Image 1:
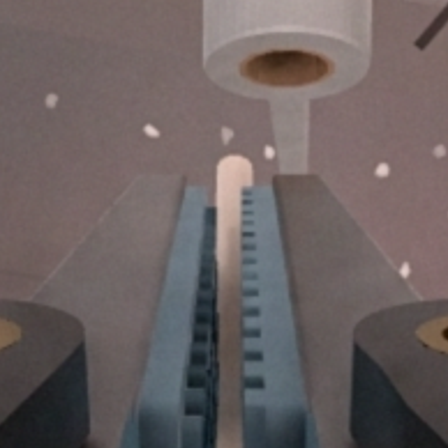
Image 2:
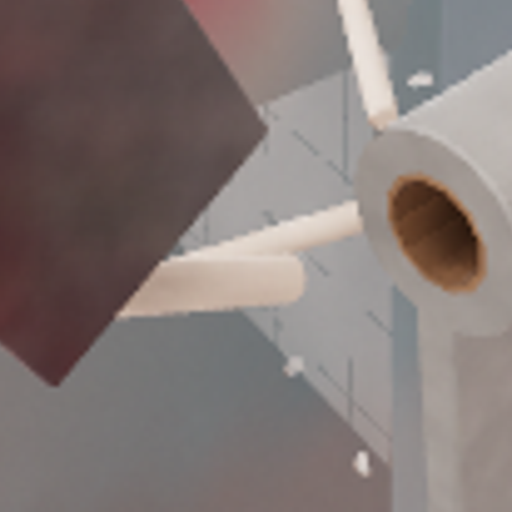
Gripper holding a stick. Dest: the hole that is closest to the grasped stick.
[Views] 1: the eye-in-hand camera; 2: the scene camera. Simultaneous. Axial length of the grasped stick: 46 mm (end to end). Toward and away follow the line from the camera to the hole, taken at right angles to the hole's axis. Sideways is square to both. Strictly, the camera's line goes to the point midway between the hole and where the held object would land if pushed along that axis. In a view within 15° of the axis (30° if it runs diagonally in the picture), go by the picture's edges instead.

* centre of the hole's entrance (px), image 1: x=286, y=68
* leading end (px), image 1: x=234, y=165
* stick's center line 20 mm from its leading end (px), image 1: x=232, y=293
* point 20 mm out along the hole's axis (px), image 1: x=285, y=234
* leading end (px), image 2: x=291, y=278
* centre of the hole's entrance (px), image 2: x=435, y=234
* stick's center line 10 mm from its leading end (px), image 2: x=209, y=284
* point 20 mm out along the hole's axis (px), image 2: x=260, y=347
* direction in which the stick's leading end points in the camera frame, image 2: [0.74, -0.01, 0.67]
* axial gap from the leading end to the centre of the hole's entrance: 11 mm
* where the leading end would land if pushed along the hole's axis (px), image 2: x=383, y=219
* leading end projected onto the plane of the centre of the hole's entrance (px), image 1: x=235, y=75
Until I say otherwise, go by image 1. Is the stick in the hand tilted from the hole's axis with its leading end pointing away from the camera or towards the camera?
away
